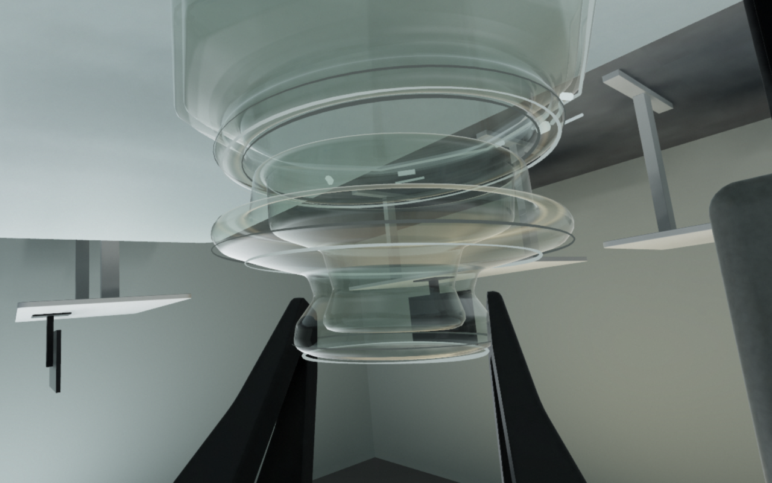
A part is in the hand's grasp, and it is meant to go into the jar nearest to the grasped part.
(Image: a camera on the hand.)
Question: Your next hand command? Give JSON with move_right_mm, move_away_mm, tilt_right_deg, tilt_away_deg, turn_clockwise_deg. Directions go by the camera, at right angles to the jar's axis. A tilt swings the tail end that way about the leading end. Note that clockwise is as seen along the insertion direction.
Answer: {"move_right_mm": 0.3, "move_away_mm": -1.9, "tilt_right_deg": 4, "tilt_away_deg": -1, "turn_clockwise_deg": 0}

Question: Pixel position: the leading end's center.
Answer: x=389, y=180

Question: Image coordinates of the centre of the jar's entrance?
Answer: x=389, y=165

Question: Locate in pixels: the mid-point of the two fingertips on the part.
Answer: x=395, y=301

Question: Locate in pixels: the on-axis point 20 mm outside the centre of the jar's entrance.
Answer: x=396, y=233

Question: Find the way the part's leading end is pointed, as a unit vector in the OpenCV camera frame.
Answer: [-0.03, -0.99, 0.14]

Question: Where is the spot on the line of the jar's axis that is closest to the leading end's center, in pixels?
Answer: x=390, y=178

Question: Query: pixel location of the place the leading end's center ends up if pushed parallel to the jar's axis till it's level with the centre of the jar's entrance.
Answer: x=388, y=167
